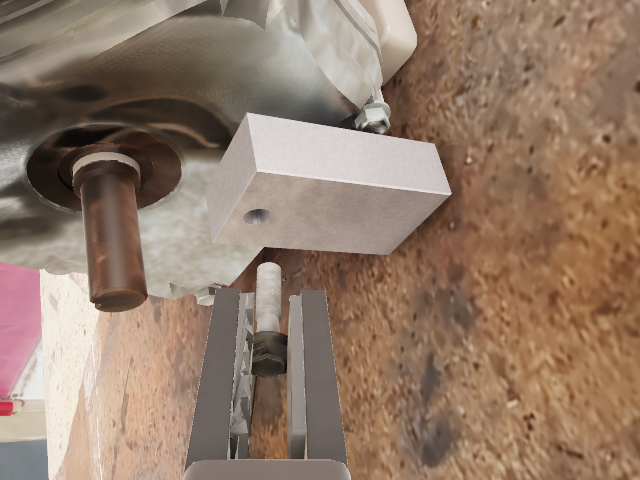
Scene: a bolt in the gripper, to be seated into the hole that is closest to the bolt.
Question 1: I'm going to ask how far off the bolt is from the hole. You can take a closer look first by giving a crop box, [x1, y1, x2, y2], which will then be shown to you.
[150, 150, 390, 390]
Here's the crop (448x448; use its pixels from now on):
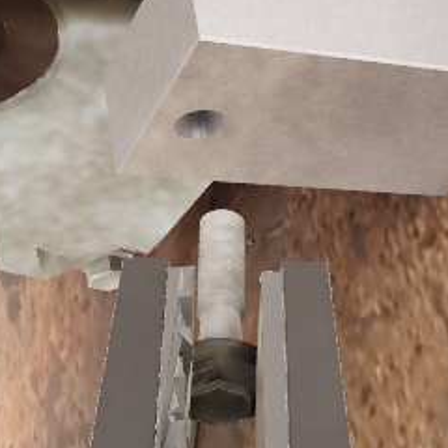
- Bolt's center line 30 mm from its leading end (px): (220, 368)
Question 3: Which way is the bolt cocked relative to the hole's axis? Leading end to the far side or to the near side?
Far side
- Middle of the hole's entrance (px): (199, 124)
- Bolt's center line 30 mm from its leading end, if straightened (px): (251, 389)
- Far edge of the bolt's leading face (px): (224, 240)
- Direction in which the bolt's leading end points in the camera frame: [-0.04, -0.70, 0.71]
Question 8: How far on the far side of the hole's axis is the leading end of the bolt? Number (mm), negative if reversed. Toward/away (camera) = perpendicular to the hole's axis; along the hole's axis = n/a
-0.2
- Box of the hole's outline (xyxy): [173, 109, 226, 138]
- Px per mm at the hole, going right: 5.6
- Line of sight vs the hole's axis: 58°
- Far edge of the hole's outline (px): (202, 138)
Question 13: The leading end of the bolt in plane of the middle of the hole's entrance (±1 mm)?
No
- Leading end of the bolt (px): (222, 225)
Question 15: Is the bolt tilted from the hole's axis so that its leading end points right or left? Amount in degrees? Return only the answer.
Right, 8°
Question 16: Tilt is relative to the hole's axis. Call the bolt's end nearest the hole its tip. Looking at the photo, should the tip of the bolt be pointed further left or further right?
It should be pointed further left.
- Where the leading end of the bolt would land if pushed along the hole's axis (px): (204, 123)
